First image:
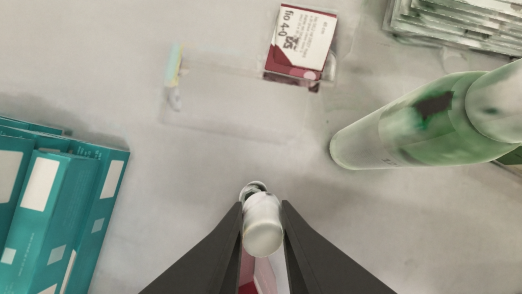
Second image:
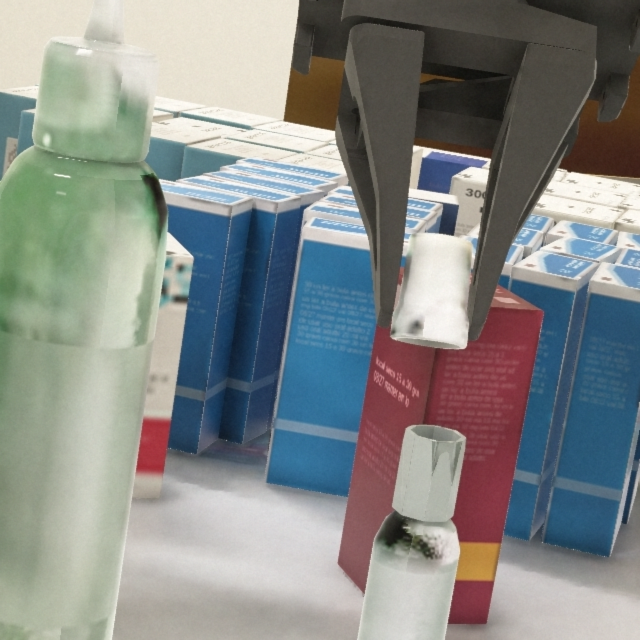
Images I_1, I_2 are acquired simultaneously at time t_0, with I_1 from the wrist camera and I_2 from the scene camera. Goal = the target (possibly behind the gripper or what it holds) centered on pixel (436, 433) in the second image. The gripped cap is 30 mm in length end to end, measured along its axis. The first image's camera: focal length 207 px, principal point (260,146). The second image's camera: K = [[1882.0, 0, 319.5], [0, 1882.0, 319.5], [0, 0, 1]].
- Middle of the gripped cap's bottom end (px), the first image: (261,208)
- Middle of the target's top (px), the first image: (252,202)
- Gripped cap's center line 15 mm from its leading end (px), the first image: (262,222)
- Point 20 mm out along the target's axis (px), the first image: (250,206)
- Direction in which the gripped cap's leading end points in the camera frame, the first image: [-0.02, -0.19, 0.98]
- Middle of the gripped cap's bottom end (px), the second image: (428,343)
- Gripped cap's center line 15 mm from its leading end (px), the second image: (435,290)
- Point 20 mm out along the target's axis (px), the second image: (448,365)
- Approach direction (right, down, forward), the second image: [-0.15, 0.96, 0.22]
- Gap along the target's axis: 25 mm
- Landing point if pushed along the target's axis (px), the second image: (413,429)
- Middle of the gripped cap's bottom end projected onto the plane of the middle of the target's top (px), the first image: (261,202)
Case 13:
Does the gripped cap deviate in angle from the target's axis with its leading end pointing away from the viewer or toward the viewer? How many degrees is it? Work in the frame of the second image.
18 degrees toward
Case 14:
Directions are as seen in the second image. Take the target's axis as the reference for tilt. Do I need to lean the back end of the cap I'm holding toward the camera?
Yes.
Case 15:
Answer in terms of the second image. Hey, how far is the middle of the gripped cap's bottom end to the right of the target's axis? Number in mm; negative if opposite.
-7
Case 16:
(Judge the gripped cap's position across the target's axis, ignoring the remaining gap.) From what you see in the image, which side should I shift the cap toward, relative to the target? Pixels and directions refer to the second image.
The right
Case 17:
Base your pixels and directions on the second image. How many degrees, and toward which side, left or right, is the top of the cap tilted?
2 degrees, left
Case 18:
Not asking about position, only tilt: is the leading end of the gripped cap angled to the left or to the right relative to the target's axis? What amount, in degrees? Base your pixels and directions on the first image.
1 degree left
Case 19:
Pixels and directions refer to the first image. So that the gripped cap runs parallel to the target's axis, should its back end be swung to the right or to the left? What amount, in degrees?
1 degree left
